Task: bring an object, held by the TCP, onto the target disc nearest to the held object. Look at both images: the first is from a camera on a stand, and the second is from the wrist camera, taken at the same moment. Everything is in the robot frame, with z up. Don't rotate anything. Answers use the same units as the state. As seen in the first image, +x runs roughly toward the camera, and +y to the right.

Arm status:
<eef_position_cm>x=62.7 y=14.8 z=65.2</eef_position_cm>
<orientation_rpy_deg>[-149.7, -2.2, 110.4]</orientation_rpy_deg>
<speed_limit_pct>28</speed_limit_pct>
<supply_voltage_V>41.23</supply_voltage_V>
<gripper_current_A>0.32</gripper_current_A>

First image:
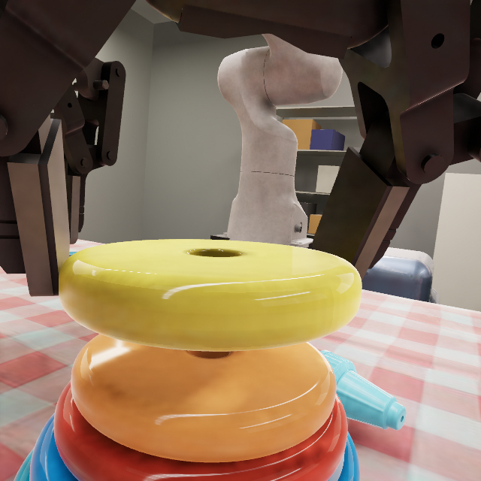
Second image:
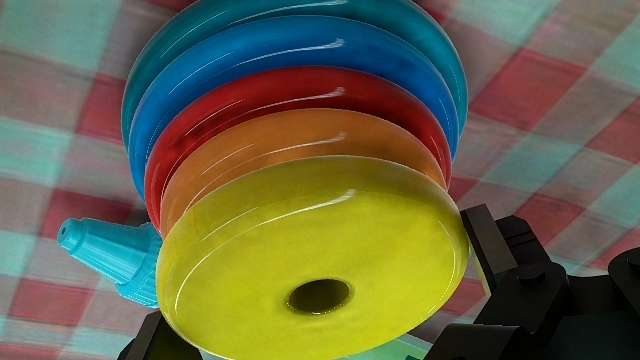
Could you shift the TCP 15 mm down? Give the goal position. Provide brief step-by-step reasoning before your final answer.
Now at x=62.7 y=14.8 z=65.2
Move by x=0.0 y=0.0 z=-1.5
x: 62.7 + 0.0 = 62.7
y: 14.8 + 0.0 = 14.8
z: 65.2 - 1.5 = 63.7
So: x=62.7 y=14.8 z=63.7
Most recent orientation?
[-149.7, -2.2, 110.4]
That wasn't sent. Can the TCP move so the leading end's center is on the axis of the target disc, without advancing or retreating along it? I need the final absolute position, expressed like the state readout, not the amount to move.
x=60.0 y=14.5 z=65.2
